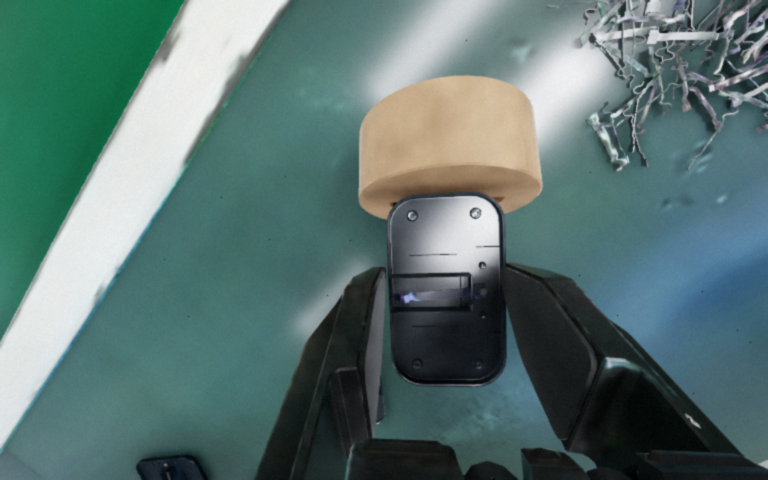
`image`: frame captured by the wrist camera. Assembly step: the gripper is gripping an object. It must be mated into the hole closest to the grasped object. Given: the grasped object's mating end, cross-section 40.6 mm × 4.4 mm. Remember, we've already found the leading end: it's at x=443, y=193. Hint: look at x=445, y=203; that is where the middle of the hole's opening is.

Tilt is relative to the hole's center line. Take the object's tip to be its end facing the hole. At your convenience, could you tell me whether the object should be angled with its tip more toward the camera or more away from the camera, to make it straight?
Away
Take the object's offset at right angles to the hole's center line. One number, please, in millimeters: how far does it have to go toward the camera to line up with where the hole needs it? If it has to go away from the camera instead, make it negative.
-16 mm
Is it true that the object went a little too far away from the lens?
No
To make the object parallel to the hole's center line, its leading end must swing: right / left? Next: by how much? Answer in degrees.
left, 1.3°
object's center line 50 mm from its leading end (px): x=446, y=332
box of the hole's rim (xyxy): [390, 196, 505, 208]
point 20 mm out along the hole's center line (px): x=447, y=252
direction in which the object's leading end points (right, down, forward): [-0.04, -1.00, -0.08]
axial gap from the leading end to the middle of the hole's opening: 2 mm
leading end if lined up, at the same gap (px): x=445, y=207
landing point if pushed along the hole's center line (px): x=443, y=188
